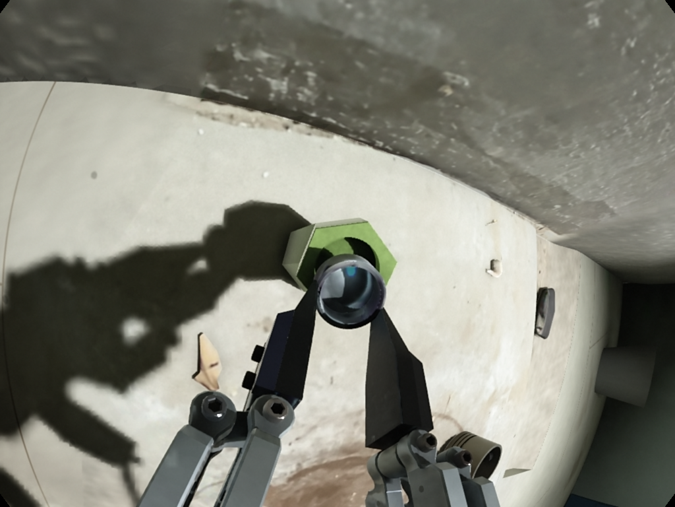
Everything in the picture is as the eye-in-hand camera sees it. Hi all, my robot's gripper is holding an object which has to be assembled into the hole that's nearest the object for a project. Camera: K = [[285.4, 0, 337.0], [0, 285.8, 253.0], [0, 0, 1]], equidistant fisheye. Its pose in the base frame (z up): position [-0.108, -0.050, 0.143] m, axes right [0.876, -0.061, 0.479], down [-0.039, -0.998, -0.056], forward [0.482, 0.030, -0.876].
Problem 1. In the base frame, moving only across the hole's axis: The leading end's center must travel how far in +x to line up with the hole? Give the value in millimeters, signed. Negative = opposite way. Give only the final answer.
0.8
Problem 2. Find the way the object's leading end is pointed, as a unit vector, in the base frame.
[0.40, 0.22, -0.89]
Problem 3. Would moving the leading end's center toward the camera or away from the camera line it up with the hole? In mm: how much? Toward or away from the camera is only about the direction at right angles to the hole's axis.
Toward, 5.4 mm
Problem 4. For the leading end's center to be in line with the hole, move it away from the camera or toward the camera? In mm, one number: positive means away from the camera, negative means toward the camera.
-5.4
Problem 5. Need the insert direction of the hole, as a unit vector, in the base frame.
[0.42, 0.22, -0.88]
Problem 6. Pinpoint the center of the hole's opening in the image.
(347, 269)
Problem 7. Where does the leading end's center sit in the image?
(345, 285)
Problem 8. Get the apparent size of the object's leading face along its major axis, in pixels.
65 px
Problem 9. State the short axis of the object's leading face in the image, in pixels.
61 px
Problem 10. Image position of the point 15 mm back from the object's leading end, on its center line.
(350, 295)
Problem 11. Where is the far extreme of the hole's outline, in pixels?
(357, 298)
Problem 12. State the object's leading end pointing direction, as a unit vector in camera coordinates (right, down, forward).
[-0.10, -0.18, 0.98]
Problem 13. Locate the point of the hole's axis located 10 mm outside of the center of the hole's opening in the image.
(349, 275)
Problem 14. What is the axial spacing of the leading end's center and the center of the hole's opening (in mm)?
4.1 mm
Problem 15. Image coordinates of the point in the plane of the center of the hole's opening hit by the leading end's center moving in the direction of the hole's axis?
(344, 282)
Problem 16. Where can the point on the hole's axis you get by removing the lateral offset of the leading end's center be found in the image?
(348, 271)
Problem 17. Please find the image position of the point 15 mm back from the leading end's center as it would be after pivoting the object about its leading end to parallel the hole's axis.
(349, 296)
